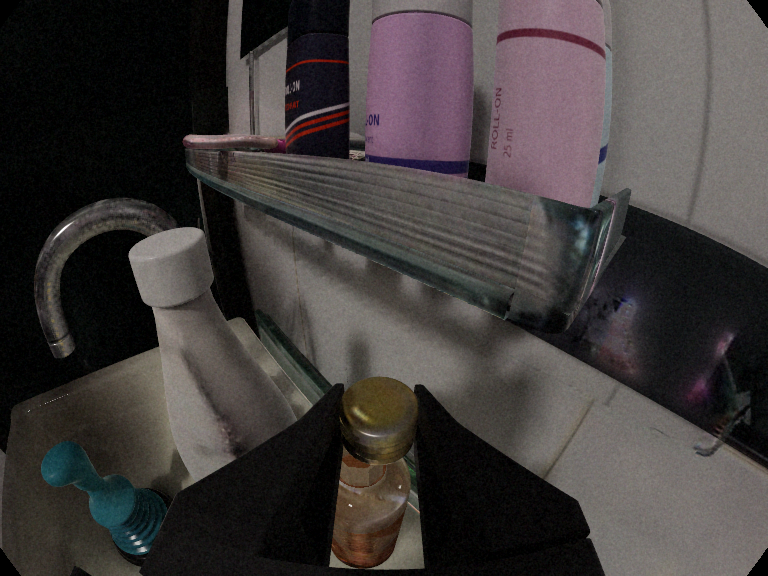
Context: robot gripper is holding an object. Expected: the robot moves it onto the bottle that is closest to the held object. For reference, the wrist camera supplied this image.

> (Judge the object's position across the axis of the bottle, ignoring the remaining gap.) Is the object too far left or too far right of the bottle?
right

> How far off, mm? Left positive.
-7 mm

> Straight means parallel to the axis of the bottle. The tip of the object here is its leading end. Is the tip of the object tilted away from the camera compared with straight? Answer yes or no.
yes

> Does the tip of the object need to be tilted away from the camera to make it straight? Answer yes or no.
no

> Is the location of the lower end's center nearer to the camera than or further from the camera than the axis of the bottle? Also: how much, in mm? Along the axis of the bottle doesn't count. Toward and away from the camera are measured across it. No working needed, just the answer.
3 mm nearer

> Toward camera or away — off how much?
3 mm toward the camera.

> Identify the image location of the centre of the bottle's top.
(358, 449)

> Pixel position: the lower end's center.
(377, 432)

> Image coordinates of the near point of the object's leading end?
(379, 465)

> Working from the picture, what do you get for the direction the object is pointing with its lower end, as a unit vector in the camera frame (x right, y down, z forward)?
[-0.04, 0.83, 0.55]

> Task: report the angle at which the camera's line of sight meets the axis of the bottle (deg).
32

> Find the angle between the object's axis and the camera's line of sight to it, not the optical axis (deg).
30

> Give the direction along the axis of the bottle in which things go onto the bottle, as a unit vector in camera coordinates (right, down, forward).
[-0.03, 0.87, 0.49]

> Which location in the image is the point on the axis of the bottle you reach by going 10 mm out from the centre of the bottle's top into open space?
(358, 436)

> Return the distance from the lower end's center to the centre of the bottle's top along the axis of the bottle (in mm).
17

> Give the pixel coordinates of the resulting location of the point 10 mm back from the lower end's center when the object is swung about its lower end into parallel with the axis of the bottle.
(378, 416)

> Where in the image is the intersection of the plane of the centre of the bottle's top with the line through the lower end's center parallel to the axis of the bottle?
(377, 456)
